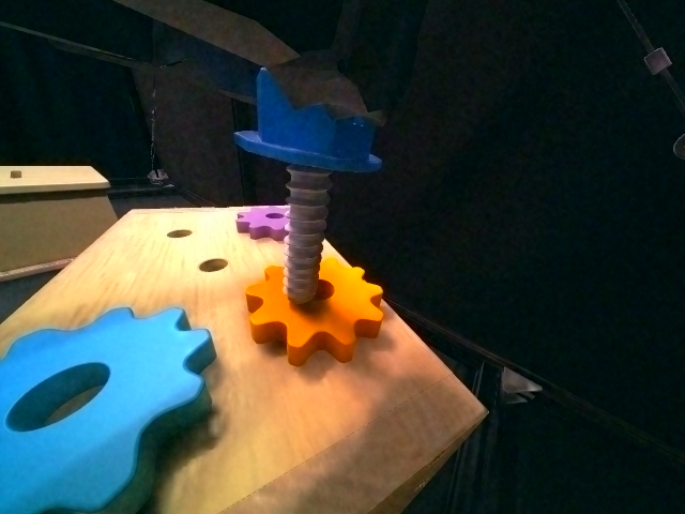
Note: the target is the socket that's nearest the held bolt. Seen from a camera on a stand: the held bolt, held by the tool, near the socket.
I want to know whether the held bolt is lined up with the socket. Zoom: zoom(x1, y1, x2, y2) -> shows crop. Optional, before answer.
zoom(190, 150, 410, 370)
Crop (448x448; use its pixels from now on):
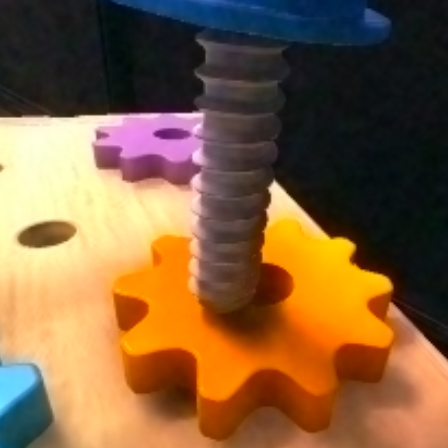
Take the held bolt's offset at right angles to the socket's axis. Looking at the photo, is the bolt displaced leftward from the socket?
Yes
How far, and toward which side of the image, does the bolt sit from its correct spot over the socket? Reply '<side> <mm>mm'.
left 6.2mm
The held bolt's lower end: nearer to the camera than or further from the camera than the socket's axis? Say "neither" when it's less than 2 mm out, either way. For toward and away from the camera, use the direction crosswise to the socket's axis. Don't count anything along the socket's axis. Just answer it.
Nearer
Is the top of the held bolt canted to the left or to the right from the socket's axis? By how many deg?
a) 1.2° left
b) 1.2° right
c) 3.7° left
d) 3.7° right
d
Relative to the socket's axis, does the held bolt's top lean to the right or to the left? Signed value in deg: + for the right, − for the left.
3.7
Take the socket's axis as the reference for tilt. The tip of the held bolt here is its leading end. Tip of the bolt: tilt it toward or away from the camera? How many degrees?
Toward, 3.9°
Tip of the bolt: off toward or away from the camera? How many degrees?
Away, 3.9°
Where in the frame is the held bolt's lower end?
(226, 291)
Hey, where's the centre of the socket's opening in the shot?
(260, 282)
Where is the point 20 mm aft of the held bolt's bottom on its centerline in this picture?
(235, 197)
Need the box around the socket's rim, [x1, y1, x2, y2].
[224, 262, 294, 305]
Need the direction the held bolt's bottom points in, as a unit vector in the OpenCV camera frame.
[-0.17, 0.83, 0.53]
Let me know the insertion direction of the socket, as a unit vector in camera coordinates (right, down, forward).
[-0.10, 0.87, 0.48]
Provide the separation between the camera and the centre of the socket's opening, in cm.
8.3 cm
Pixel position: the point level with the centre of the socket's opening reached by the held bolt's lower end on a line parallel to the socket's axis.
(226, 298)
